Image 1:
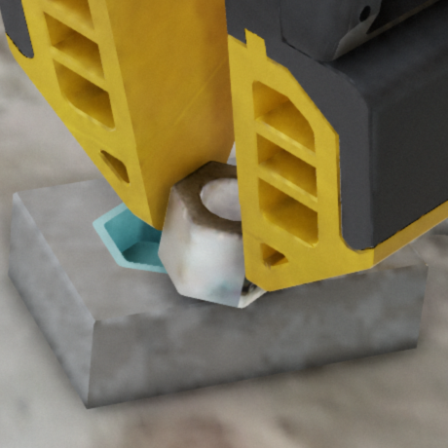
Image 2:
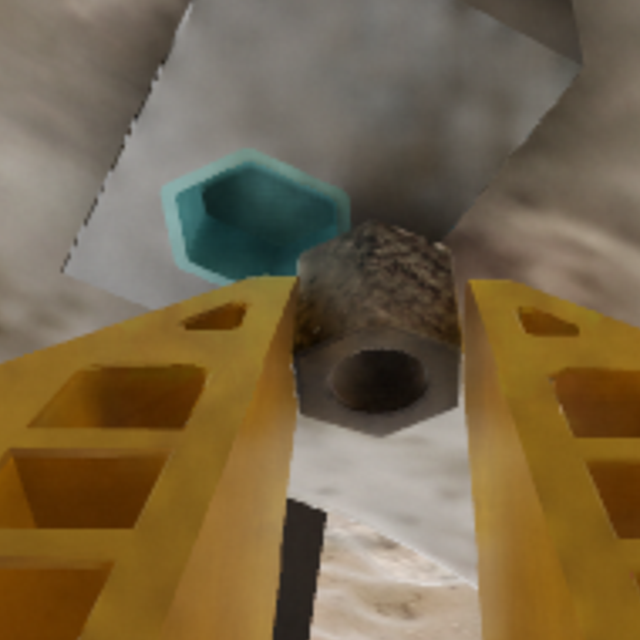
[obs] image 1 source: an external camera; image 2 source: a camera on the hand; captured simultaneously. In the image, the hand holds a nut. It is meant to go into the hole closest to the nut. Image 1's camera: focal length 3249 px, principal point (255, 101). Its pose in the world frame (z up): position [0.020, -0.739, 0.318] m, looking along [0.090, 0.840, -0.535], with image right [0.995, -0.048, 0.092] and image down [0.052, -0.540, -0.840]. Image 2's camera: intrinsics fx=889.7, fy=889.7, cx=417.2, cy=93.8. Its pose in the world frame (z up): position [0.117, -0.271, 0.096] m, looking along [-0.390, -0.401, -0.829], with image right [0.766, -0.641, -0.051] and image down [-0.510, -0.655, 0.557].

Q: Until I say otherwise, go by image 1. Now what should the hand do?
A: Swing the nut's back end 5° to the left and 4° away from the viewer, pivoting on its leading end. Move the nut 0.86 cm to the left and 1.18 cm away from the viewer. Then slide it straight in.
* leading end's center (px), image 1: (218, 267)
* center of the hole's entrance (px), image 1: (167, 234)
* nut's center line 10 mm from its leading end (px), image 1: (229, 218)
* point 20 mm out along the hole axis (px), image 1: (177, 130)
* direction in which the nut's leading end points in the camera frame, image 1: [-0.17, 0.79, 0.59]
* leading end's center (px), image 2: (376, 282)
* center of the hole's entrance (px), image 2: (258, 231)
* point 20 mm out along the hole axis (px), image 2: (218, 371)
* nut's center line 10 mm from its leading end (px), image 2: (378, 352)
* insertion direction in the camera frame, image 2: [0.05, -0.56, 0.83]
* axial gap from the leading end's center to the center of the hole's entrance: 0.29 cm
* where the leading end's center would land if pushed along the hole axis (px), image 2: (378, 265)
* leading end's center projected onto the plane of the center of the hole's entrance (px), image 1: (217, 281)
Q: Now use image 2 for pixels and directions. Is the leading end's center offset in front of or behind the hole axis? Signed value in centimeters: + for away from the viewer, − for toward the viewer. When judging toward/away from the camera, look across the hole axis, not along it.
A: +0.18
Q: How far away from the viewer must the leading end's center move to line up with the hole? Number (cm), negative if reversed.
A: -0.18
